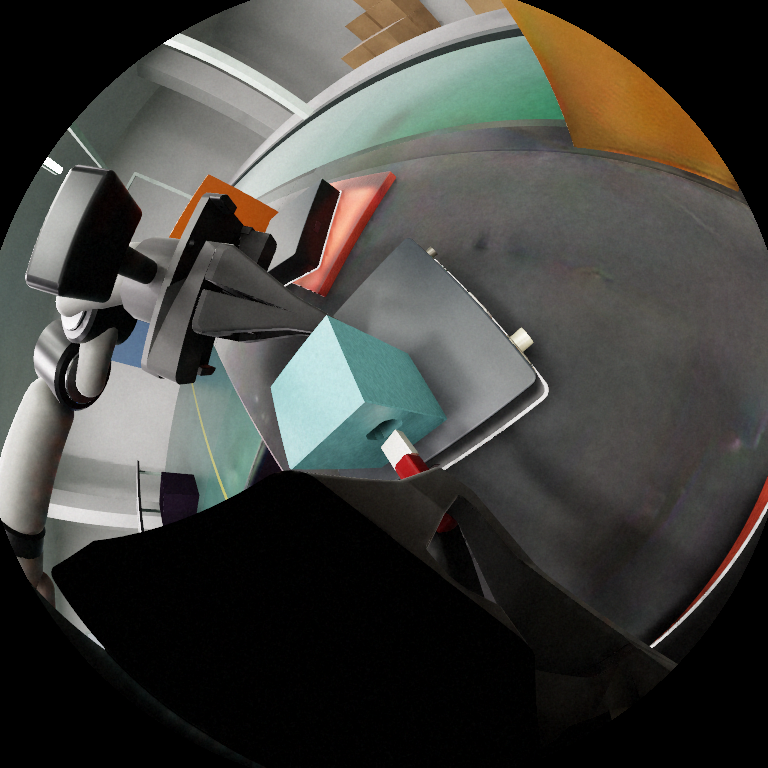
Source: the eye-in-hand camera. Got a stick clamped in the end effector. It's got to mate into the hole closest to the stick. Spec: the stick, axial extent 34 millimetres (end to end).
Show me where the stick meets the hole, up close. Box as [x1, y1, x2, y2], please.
[320, 410, 420, 510]
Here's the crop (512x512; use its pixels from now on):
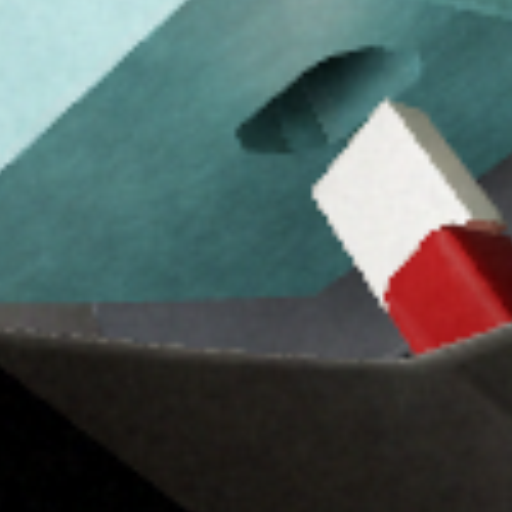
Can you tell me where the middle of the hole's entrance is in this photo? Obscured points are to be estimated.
(329, 103)
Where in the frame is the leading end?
(366, 150)
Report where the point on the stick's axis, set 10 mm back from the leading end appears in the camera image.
(444, 264)
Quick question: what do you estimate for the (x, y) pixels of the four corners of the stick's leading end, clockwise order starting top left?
(384, 96), (423, 108), (349, 201), (308, 191)
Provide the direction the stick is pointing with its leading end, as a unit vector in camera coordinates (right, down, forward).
[-0.43, -0.53, 0.73]
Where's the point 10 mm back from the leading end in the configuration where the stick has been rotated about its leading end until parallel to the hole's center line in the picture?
(433, 291)
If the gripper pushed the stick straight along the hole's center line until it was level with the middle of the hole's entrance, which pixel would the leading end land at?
(339, 94)
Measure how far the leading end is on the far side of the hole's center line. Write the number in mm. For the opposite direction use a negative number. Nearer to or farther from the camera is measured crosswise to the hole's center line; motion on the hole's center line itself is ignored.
-0.5
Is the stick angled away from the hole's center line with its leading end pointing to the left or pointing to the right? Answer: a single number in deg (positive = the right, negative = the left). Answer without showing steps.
-7
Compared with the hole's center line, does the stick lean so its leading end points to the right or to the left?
left
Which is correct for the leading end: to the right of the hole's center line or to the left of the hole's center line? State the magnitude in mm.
0.8 mm right
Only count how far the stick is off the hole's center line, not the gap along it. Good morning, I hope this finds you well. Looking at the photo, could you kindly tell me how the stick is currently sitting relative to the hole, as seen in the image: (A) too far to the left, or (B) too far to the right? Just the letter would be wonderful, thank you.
B
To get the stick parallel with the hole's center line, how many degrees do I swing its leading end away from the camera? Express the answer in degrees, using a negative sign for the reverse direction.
-16
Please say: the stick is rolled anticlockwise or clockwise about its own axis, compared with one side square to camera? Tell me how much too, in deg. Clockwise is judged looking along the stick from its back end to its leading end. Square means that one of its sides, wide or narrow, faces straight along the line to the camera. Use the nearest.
28° anticlockwise
